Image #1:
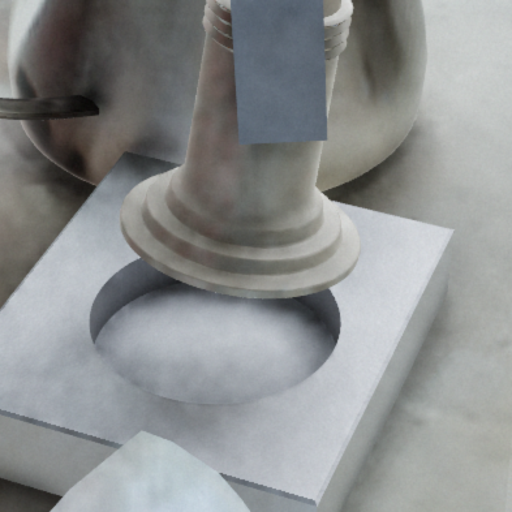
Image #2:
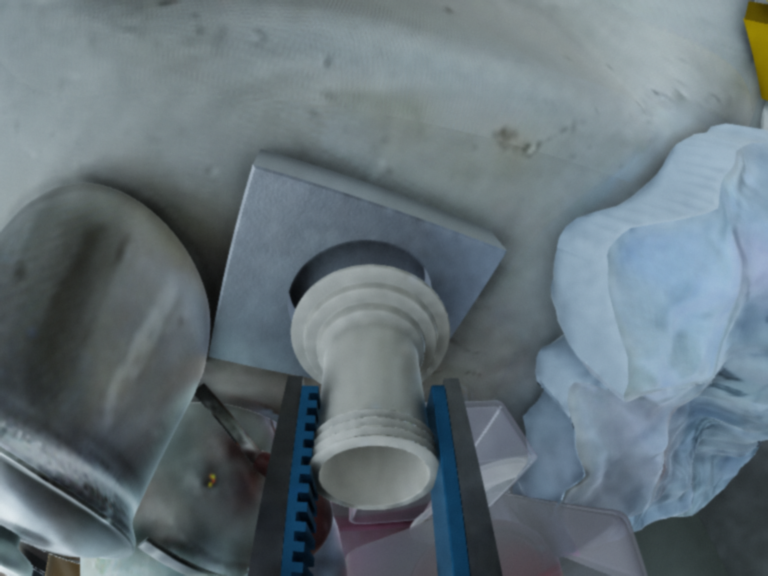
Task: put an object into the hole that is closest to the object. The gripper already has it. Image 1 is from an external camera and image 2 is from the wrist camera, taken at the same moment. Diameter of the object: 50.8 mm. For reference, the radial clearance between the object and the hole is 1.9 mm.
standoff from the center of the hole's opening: 23.5 mm
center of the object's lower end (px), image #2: (370, 336)
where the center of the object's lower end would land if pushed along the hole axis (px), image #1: (238, 319)
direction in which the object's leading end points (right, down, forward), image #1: [-0.15, 0.85, 0.51]
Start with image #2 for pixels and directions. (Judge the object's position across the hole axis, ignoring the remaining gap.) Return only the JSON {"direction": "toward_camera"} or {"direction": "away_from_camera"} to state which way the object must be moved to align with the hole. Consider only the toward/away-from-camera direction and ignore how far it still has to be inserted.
{"direction": "away_from_camera"}
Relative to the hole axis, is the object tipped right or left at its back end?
left
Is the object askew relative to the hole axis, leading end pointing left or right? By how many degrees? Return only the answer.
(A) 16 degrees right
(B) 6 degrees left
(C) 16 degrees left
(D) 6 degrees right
D
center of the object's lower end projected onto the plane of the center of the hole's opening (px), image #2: (361, 293)
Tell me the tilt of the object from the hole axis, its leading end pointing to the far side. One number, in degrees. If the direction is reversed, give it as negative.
9
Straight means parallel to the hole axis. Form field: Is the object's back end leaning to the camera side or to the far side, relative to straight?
The back end leans 9° to the camera side.
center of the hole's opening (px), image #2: (361, 304)
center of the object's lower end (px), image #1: (239, 233)
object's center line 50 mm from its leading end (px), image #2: (373, 465)
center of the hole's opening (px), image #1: (215, 318)
